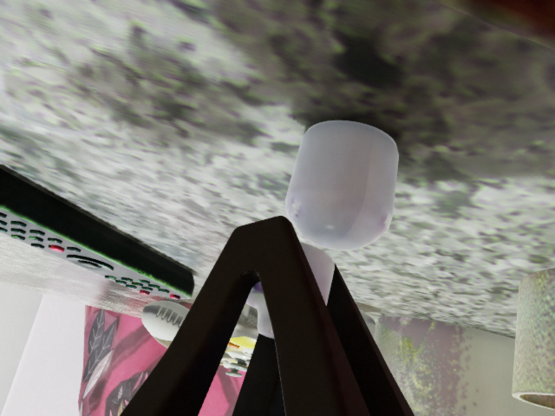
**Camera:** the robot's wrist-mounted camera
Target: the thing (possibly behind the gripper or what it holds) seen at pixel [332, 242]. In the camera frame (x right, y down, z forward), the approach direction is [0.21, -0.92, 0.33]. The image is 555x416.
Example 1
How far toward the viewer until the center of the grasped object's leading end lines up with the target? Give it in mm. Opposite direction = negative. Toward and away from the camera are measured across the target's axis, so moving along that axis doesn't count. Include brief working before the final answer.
Leading end at (290, 254), target at (332, 242)
Gap along the axis ≈ 7.9 mm
Pushed straight on, it lands at (296, 225)
Its miss has a component of 10.5 px toward the viewer
Scale that way ≈ 1.13 px/mm
Offset = 10.5 / 1.13 = 9.3 mm
=> -9.3
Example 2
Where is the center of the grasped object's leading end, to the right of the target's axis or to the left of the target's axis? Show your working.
Leading end at (290, 254), target at (332, 242)
Gap along the axis ≈ 7.9 mm
Pushed straight on, it lands at (296, 225)
Its miss has a component of 38.1 px to the left
Scale that way ≈ 3.81 px/mm
Offset = 38.1 / 3.81 = 10.0 mm
=> Left
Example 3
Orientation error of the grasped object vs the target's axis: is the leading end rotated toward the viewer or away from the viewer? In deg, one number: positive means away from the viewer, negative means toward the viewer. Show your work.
Leading end at (290, 254)
20 mm back along its center line: (274, 332)
If it were straight, that would be at (274, 333)
The difference has a component of 0.9 px toward the viewer
At about 0.53 px/mm, that's 0.9 / 0.53 = 1.7 mm
Its rear end leans asin(1.7 / 20) = 5° that way, so its leading end points away from the viewer
=> +5
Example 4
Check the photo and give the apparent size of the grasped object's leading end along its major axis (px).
91 px
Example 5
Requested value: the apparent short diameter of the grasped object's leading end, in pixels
30 px
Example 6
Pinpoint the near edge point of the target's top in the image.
(334, 233)
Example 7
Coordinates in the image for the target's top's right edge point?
(363, 249)
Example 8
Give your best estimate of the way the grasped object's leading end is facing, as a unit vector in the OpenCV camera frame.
[0.20, -0.89, 0.41]
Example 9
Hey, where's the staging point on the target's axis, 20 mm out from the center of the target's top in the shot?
(318, 315)
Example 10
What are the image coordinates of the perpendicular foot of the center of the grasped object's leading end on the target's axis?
(326, 270)
